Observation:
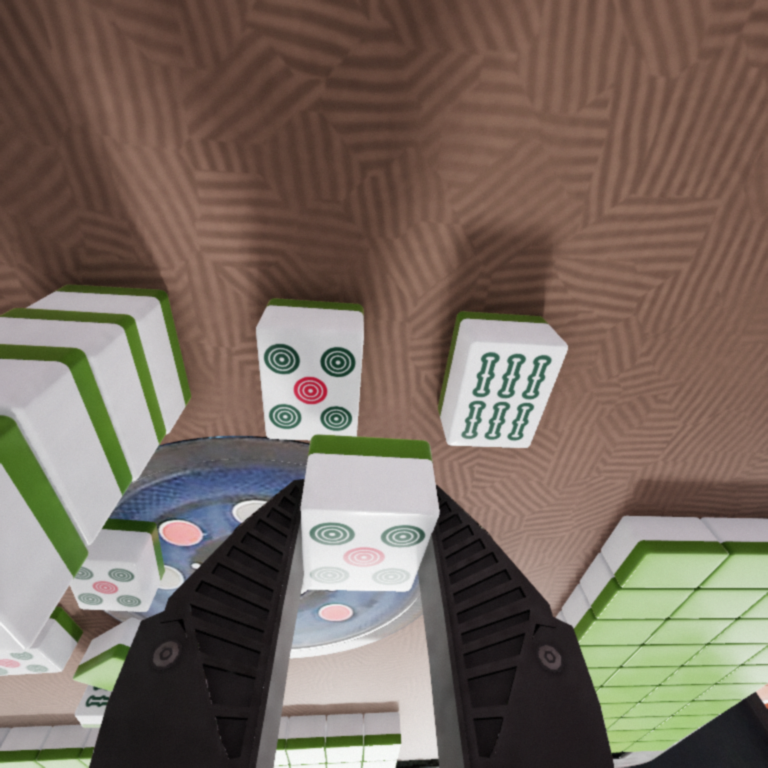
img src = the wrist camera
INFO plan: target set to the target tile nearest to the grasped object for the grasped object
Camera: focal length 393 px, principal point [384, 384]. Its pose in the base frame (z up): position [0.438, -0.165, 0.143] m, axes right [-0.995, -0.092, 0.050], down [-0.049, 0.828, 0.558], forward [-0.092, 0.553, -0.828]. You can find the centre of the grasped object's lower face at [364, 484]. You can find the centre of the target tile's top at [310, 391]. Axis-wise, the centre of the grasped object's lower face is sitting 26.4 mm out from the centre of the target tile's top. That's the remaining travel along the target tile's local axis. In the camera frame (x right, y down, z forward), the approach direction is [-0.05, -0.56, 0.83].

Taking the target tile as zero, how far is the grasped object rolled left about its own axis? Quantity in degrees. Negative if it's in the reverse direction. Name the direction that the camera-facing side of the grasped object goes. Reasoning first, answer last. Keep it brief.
Across its leading end, its midline runs from [311, 481] to [416, 486]
Matched to the target tile, that would run from [311, 482] to [417, 485]
So it's rolled about 1° right
=> -1
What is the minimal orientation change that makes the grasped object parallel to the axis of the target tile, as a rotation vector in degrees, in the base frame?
[7, -1, 0]
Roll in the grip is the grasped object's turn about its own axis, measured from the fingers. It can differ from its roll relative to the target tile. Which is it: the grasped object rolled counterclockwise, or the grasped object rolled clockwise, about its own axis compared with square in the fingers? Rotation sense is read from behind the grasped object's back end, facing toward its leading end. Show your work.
Across its leading end, its midline runs from [311, 481] to [416, 486]
Square in the fingers, that would run from [311, 482] to [417, 485]
So it's rolled about 2° clockwise
=> clockwise
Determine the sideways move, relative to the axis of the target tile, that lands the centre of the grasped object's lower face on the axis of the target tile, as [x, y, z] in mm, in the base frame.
[20.6, -18.7, 0.0]
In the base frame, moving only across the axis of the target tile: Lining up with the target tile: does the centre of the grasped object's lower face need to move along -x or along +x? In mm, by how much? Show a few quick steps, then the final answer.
Move right ≈ -21.1 mm, along [-1.00, 0.03, 0.00]
Move to the far side ≈ -18.1 mm, along [0.03, 1.00, 0.00]
x: -21.1 × -1.0 + -18.1 × 0.03 = 20.6 mm
=> 20.6 mm +x
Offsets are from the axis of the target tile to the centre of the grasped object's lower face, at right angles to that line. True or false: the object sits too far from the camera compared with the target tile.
True
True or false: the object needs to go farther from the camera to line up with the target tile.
False
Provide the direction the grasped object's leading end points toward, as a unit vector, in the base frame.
[-0.01, -0.12, -0.99]
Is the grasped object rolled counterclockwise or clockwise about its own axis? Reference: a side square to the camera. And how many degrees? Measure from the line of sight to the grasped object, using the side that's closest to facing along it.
4° clockwise
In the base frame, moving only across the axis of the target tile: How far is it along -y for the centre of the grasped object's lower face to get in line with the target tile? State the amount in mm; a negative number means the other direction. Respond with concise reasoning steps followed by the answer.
Move right ≈ -21.1 mm, along [-1.00, 0.03, 0.00]
Move to the far side ≈ -18.1 mm, along [0.03, 1.00, 0.00]
y: -21.1 × 0.03 + -18.1 × 1.0 = -18.7 mm
=> +18.7
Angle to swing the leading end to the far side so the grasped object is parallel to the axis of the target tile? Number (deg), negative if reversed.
+7
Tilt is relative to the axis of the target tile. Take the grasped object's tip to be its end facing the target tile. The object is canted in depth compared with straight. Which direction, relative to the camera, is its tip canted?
Toward the camera
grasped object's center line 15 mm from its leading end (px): [364, 525]
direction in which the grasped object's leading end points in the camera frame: [-0.03, -0.66, 0.76]
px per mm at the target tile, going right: 2.8
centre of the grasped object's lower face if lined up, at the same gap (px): [301, 440]
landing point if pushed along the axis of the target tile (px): [364, 432]
